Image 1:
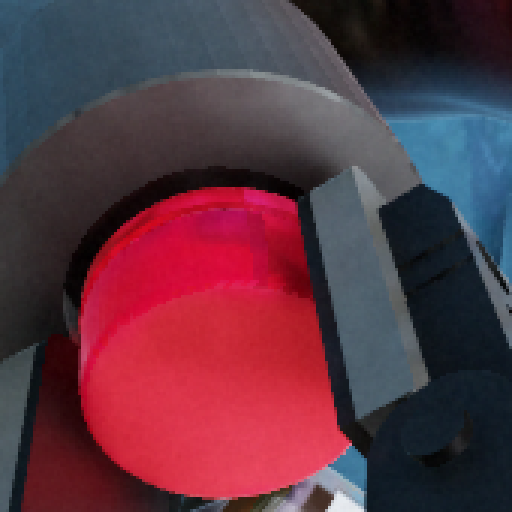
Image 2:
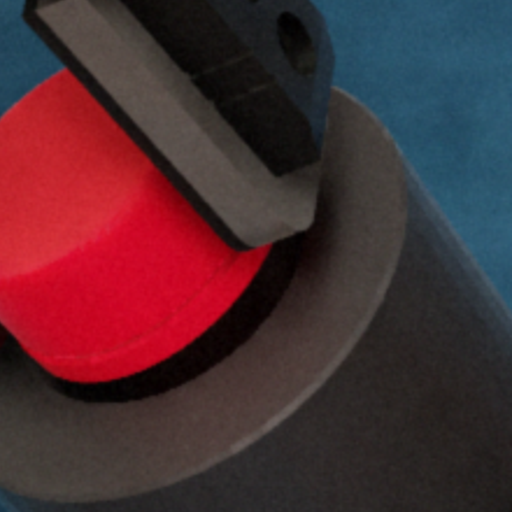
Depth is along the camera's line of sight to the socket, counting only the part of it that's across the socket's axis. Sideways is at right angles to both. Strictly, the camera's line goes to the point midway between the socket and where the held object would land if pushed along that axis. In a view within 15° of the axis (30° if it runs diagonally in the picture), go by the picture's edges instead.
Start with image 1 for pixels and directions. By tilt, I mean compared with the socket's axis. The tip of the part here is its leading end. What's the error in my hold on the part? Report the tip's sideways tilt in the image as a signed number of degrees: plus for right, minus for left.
8°

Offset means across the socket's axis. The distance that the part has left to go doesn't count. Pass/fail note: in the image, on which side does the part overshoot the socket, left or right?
Right

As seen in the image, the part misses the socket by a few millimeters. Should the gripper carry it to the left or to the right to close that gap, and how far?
To the left, 1.5 mm
